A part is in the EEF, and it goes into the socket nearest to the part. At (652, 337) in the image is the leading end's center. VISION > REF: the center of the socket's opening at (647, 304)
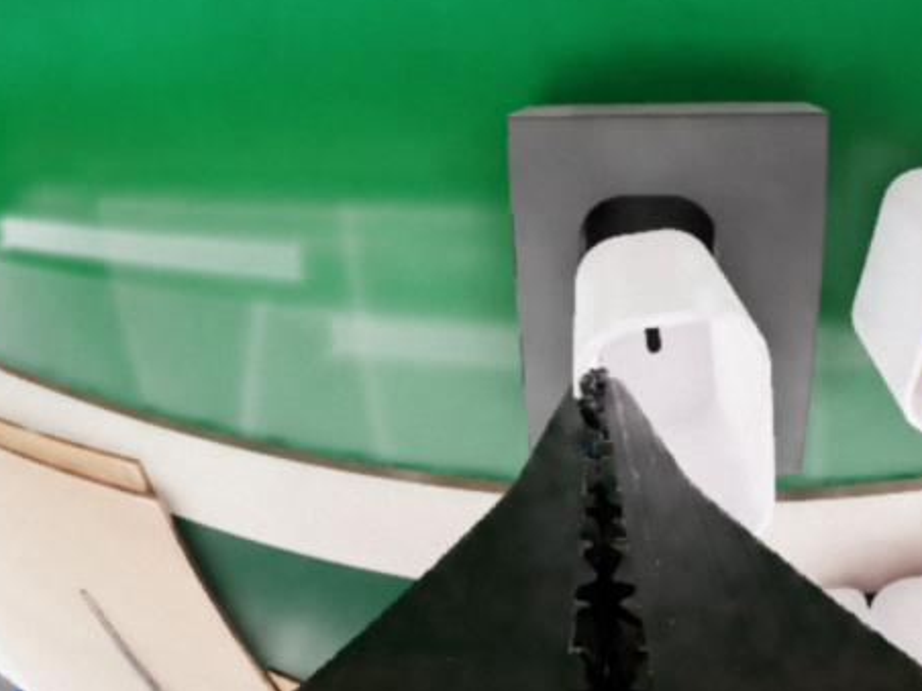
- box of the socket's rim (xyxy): [578, 195, 716, 400]
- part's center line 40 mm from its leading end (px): (680, 448)
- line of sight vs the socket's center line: 23°
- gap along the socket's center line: 3.6 mm
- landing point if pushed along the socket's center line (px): (653, 329)
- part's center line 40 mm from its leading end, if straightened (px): (642, 453)
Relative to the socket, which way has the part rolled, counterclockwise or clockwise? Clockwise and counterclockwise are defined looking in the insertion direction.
counterclockwise
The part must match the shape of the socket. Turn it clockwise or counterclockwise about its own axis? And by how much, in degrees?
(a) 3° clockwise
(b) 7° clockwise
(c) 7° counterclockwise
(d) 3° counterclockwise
b
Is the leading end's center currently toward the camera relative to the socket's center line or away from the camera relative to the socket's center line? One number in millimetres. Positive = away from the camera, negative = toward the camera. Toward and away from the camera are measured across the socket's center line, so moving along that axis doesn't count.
+5.6
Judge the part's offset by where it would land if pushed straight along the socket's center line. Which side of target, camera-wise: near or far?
Far.
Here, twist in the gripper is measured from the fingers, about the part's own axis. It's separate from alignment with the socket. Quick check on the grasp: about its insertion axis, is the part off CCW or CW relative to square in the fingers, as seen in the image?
CCW
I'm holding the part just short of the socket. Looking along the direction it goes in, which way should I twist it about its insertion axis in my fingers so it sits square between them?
Clockwise
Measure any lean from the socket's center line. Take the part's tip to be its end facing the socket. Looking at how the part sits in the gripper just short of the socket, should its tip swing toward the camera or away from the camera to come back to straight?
Its tip should swing 2° toward the camera.
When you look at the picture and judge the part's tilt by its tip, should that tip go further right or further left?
The tip should go further right.
